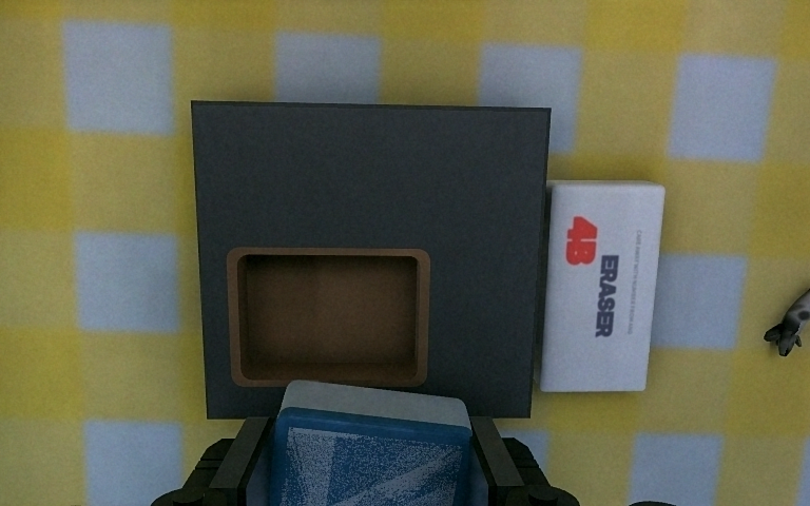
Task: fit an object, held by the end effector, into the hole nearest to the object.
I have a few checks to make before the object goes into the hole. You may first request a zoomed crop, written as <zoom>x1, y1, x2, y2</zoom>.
<zoom>170, 106, 570, 506</zoom>
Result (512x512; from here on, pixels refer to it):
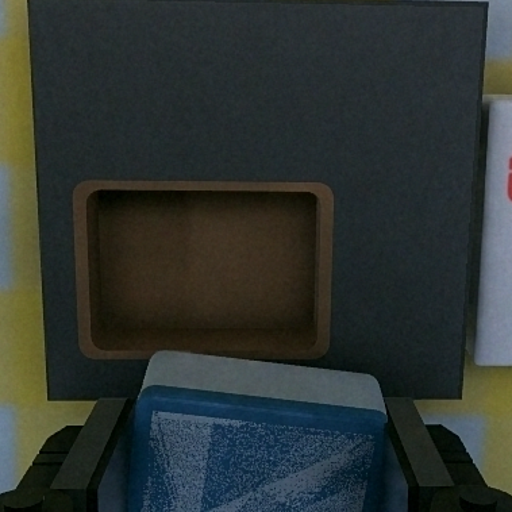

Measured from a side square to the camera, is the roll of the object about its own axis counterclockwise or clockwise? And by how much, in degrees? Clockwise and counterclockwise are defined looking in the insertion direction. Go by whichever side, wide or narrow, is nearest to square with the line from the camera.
Clockwise, 7.1 deg

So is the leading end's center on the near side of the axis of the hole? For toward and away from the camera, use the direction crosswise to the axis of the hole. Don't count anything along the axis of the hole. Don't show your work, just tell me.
No

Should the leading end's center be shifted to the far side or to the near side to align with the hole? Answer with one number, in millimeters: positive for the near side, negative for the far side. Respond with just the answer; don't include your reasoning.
28.6

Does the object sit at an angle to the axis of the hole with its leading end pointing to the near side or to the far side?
Near side

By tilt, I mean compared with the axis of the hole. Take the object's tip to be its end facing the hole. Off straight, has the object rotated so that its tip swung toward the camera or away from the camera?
Toward the camera

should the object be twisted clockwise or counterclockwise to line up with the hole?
counterclockwise

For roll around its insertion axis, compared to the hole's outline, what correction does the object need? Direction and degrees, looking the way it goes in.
Counterclockwise 7.4°

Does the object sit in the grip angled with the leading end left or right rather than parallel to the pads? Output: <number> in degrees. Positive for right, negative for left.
-0.1

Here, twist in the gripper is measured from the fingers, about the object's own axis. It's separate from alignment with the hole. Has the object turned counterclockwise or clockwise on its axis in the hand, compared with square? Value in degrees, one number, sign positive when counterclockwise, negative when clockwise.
-7.3
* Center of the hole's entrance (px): [204, 272]
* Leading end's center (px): [256, 431]
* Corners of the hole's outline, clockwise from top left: [85, 189], [321, 191], [317, 350], [91, 350]
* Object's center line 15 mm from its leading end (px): [255, 477]
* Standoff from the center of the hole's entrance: 6.1 mm
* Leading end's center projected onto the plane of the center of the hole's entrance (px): [256, 415]
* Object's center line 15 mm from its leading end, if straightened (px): [255, 475]
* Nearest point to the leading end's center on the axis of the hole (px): [202, 283]
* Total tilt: 1.6 deg
